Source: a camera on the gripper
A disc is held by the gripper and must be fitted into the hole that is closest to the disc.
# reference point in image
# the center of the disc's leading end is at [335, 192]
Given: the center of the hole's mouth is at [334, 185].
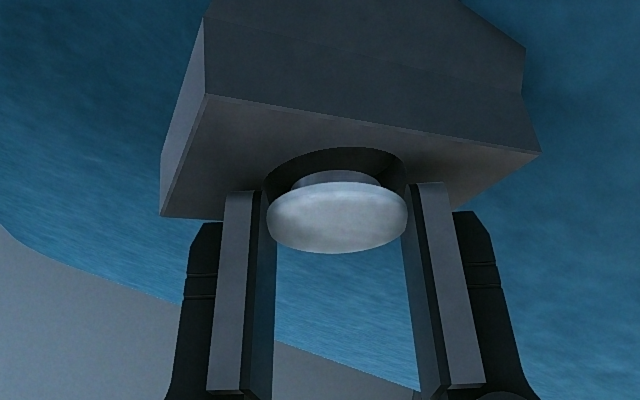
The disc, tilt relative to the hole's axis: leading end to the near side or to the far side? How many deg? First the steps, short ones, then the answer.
Leading end at [335, 192]
10 mm back along its center line: [337, 236]
If it were straight, that would be at [342, 236]
The difference has a component of 0.5 px to the near side
At about 1.72 px/mm, that's 0.5 / 1.72 = 0.3 mm
Its rear end leans asin(0.3 / 10) = 2° that way, so its leading end points to the far side
So: 2° to the far side
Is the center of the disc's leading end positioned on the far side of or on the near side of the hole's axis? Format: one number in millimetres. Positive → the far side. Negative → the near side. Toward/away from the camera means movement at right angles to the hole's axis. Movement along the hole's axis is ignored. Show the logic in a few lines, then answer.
Leading end at [335, 192], hole at [334, 185]
Gap along the axis ≈ 1.7 mm
Pushed straight in, it lands at [334, 185]
Its miss has a component of 0.1 px to the far side
Scale that way ≈ 2.09 px/mm
Offset = 0.1 / 2.09 = 0.0 mm
So: 0.0
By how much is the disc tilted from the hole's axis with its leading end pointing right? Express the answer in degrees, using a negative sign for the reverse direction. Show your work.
Leading end at [335, 192]
10 mm back along its center line: [337, 236]
If it were straight, that would be at [342, 236]
The difference has a component of 4.5 px left
At about 4.95 px/mm, that's 4.5 / 4.95 = 0.9 mm
Its rear end leans asin(0.9 / 10) = 5° that way, so its leading end points right
So: 5
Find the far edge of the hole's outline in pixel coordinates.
[338, 213]
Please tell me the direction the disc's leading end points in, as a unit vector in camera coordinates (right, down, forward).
[-0.03, -0.90, 0.44]
